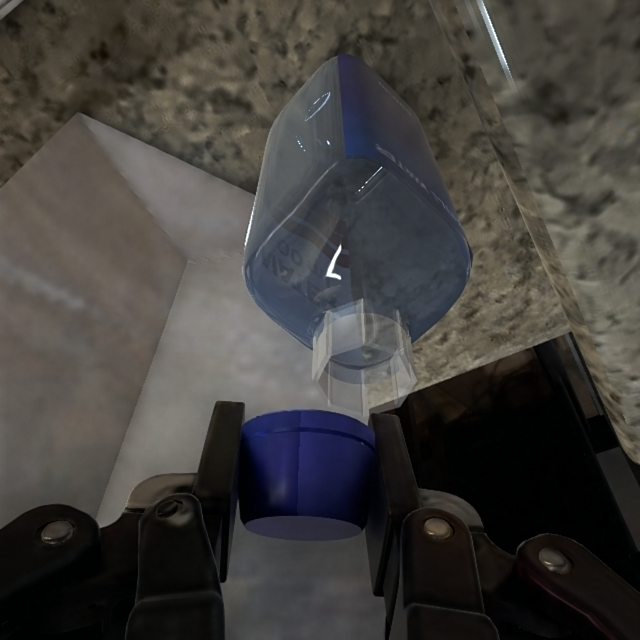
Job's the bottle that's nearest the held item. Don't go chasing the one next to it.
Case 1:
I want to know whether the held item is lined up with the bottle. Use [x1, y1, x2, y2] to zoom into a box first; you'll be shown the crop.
[130, 240, 460, 570]
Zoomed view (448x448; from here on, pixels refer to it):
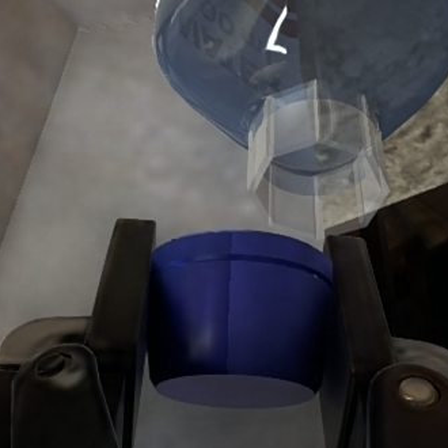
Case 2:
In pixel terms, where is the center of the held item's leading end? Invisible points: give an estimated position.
(241, 262)
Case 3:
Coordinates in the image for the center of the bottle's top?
(318, 191)
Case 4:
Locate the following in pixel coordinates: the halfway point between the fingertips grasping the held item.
(236, 275)
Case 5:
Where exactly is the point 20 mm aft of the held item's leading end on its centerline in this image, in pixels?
(235, 382)
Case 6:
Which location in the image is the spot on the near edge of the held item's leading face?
(235, 226)
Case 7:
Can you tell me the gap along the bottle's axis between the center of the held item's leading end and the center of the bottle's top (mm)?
14.5 mm
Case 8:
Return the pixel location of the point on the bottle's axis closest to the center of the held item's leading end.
(322, 251)
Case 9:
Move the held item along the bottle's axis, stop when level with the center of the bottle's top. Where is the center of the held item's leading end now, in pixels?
(243, 202)
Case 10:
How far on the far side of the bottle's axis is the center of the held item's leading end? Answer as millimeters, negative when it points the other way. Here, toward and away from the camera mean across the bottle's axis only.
+2.7
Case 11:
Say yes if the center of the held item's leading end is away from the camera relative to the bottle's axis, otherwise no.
Yes
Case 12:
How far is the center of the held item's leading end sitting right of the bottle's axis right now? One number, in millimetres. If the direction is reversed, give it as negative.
-13.9
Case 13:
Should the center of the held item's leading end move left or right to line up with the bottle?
Right
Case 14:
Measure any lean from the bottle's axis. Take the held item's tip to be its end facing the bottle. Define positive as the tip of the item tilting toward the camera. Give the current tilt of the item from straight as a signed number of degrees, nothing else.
20
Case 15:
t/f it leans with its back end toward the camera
false
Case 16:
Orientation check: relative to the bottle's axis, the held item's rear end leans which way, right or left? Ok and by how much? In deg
Left, 1°
